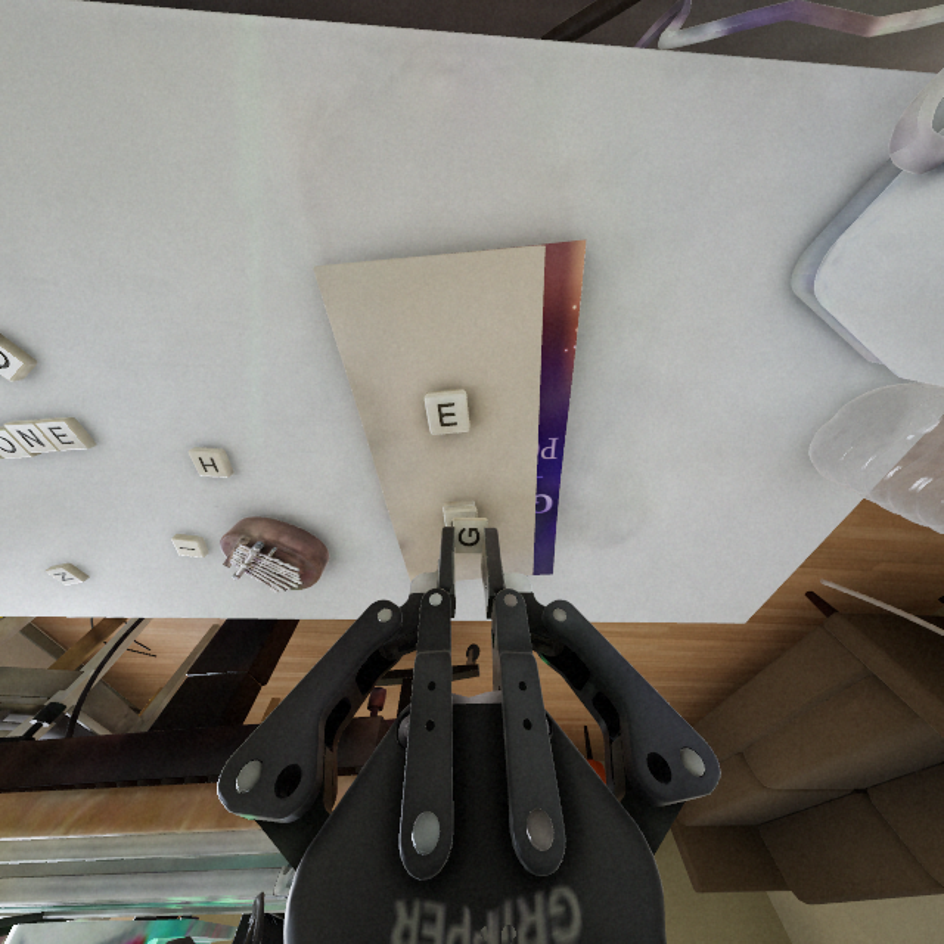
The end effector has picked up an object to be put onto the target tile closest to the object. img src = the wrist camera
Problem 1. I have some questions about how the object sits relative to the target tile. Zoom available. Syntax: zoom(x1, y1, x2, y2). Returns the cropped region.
zoom(380, 430, 530, 580)
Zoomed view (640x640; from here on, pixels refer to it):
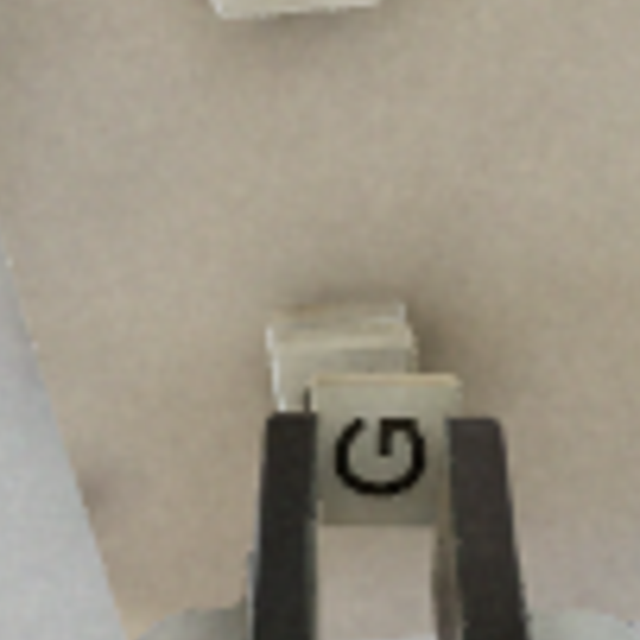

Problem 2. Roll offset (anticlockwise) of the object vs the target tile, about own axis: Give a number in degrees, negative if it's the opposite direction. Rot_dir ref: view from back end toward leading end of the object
-7

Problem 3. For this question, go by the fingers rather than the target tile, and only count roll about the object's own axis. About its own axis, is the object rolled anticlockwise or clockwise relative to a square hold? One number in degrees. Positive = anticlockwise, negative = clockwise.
-1

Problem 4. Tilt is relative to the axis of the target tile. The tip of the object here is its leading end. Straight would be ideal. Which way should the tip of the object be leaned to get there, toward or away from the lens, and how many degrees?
Toward the lens, 25°

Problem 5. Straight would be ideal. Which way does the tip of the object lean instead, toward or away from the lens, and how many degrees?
Away from the lens, 25°

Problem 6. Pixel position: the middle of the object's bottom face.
(382, 444)

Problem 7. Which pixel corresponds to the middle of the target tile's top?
(347, 404)

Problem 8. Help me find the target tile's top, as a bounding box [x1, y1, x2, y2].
[267, 344, 422, 460]

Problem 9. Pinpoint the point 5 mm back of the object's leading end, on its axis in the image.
(383, 457)

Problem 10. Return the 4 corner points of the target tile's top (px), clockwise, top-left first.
(267, 355), (412, 344), (422, 451), (285, 460)

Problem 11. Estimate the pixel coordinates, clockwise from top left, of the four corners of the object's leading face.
(309, 370), (459, 373), (453, 516), (306, 514)

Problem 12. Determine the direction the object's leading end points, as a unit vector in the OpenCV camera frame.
[-0.05, -0.12, 0.99]

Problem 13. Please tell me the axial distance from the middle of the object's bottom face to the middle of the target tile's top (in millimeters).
9.8 mm

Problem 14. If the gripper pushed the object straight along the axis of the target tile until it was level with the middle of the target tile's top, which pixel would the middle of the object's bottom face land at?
(381, 393)

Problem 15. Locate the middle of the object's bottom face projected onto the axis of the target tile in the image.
(346, 456)
